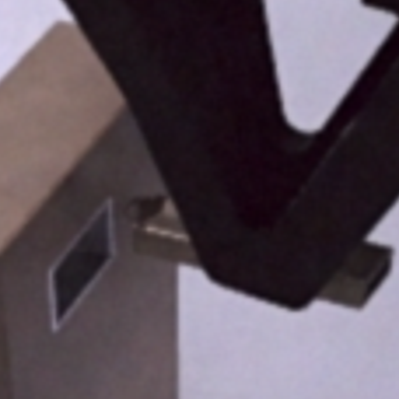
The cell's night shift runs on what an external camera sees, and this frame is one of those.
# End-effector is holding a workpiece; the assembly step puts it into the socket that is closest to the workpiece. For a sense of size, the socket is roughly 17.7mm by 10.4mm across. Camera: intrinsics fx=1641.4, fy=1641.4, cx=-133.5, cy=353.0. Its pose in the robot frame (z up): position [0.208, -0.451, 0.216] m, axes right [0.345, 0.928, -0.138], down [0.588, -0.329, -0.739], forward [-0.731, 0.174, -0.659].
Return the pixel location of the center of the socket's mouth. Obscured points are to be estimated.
(82, 264)
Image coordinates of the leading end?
(126, 216)
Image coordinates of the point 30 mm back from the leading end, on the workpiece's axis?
(324, 266)
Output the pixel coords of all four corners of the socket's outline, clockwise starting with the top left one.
(108, 201), (110, 257), (56, 327), (52, 271)
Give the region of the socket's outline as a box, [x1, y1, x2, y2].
[52, 201, 110, 327]
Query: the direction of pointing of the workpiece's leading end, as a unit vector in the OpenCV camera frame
[-0.83, -0.27, 0.49]
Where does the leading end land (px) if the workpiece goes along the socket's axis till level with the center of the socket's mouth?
(107, 212)
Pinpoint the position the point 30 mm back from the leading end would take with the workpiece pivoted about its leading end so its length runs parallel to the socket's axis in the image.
(325, 267)
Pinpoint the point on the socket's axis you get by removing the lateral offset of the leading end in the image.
(101, 269)
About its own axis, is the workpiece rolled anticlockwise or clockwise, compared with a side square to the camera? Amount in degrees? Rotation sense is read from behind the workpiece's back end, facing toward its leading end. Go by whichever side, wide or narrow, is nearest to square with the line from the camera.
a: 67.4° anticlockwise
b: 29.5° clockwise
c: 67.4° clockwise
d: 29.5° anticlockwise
d
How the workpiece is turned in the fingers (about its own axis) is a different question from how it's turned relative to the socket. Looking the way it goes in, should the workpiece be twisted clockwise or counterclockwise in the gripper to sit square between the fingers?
It should be twisted counterclockwise in the gripper.
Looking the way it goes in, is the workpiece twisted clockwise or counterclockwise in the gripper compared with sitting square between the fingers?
It's twisted clockwise in the gripper.
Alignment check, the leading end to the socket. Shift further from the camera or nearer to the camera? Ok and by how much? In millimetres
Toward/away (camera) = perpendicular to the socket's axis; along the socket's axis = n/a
nearer, 3.9 mm
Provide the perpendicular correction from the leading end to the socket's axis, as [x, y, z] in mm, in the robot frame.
[5.1, -6.7, -3.5]
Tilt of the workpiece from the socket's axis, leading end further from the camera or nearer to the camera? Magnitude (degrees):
further, 0.8°
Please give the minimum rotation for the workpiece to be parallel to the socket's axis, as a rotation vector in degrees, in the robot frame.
[0, 1, 0]
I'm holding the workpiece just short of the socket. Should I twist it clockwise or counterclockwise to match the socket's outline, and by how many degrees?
Counterclockwise, 10.3 degrees.
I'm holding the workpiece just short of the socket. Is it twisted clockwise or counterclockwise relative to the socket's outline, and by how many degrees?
Clockwise, 10.3 degrees.
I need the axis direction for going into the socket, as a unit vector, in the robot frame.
[-0.80, -0.60, 0.00]
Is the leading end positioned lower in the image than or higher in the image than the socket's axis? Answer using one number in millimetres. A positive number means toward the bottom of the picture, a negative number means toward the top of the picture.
-8.2
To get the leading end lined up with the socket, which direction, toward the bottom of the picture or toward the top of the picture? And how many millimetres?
down, 8.2 mm
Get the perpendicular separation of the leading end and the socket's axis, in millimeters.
9.1 mm
